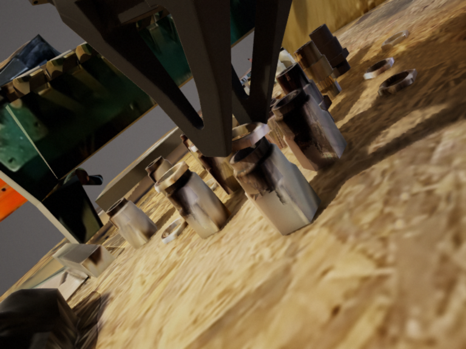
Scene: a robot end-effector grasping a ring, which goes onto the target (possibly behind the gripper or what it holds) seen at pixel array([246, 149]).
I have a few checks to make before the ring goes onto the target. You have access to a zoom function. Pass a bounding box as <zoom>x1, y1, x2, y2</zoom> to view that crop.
<zoom>200, 90, 300, 190</zoom>
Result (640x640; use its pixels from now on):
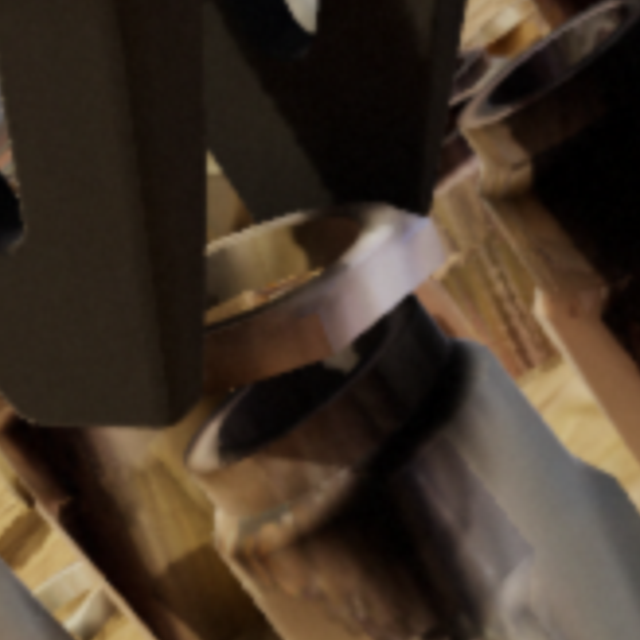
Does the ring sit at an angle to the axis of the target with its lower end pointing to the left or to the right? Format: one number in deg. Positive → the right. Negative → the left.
-14.2
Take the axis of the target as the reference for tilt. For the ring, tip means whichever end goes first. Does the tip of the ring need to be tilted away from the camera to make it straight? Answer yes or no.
no
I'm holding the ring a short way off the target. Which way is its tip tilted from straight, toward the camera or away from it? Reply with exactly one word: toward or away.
away
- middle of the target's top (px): (298, 379)
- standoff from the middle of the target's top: 5 mm
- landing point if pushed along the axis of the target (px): (299, 380)
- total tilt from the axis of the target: 14.6 deg
